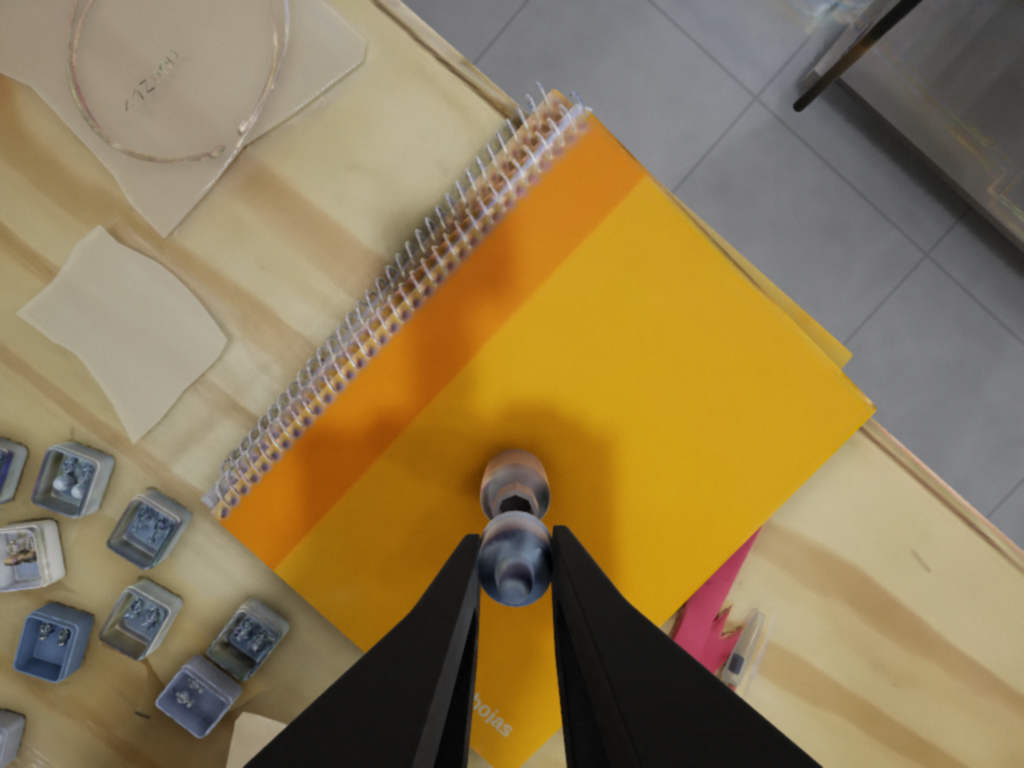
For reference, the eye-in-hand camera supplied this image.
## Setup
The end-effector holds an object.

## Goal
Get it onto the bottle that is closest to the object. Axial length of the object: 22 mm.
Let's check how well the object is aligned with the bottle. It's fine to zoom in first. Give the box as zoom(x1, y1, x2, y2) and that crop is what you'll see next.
zoom(440, 470, 600, 630)
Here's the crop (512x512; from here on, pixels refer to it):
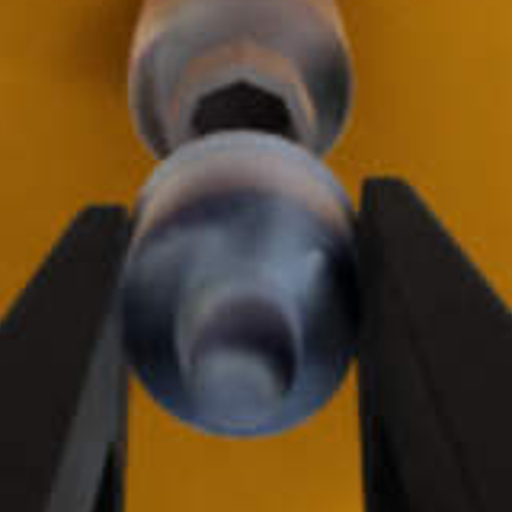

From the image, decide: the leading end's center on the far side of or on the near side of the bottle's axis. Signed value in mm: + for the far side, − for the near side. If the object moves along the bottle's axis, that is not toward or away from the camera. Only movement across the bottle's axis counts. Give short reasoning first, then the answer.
Leading end at [245, 249], bottle at [241, 137]
Gap along the axis ≈ 23.7 mm
Pushed straight on, it lands at [246, 141]
Its miss has a component of 4.3 px to the far side
Scale that way ≈ 11.54 px/mm
Offset = 4.3 / 11.54 = 0.4 mm
Answer: 0.4

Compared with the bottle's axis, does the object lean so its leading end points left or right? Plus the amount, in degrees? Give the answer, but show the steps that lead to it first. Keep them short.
Leading end at [245, 249]
20 mm back along its center line: [241, 368]
If it were straight, that would be at [244, 384]
The difference has a component of 3.2 px left
At about 17.4 px/mm, that's 3.2 / 17.4 = 0.2 mm
Its tail end leans asin(0.2 / 20) = 1° that way, so its leading end points right
Answer: 1° right

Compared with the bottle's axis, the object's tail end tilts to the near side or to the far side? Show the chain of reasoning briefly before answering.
If it were straight, the object would be seen about 22° from end-on
It's seen about 19° from end-on
Its tail end leans 22 - 19 = 3° to the near side, so its leading end points to the far side
Answer: near side

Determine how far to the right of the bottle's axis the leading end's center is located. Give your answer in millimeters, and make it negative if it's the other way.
0.4

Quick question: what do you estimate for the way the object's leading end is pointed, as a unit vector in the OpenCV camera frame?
[0.02, -0.01, 1.00]

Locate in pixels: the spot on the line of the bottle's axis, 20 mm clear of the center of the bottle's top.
[239, 224]

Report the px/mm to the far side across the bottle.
11.5
